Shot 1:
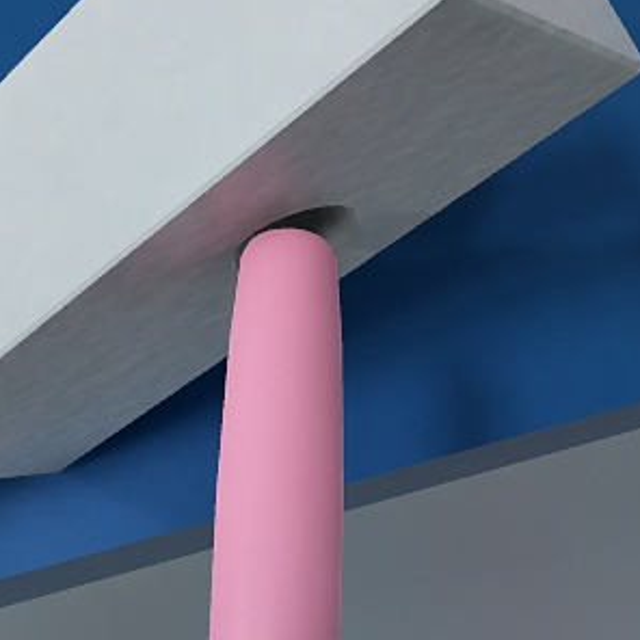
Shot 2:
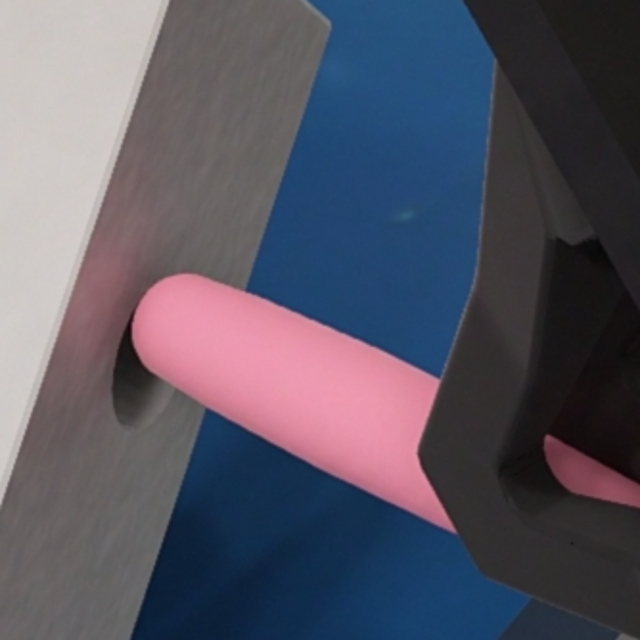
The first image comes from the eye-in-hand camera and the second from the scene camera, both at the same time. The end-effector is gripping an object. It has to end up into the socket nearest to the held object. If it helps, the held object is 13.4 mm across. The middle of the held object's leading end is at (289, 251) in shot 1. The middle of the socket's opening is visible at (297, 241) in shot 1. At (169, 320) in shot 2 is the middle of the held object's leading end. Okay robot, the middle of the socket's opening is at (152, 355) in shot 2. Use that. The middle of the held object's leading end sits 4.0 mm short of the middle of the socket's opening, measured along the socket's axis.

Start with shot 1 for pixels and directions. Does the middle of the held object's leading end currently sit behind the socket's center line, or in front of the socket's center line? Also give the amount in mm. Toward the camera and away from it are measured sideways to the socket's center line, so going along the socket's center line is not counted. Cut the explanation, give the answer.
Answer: 8 mm in front
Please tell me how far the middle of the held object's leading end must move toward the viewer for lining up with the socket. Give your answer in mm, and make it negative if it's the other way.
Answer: -8
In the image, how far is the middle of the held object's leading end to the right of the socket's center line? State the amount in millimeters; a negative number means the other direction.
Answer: -1
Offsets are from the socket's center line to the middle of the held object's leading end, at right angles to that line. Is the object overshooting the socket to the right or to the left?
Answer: left
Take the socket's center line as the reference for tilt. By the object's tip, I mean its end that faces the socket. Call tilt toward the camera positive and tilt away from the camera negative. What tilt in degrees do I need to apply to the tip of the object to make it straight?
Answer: +12°
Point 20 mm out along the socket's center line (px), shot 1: (350, 382)
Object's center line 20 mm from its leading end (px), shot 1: (283, 404)
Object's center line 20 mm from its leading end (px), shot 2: (288, 379)
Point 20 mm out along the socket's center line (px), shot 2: (310, 402)
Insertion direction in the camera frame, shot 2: [-0.85, -0.25, 0.46]
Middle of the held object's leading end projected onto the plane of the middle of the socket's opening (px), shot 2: (137, 311)
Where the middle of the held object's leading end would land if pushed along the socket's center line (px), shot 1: (278, 222)
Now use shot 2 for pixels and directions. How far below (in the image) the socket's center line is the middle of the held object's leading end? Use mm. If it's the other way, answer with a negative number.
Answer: -4
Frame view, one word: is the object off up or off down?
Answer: up
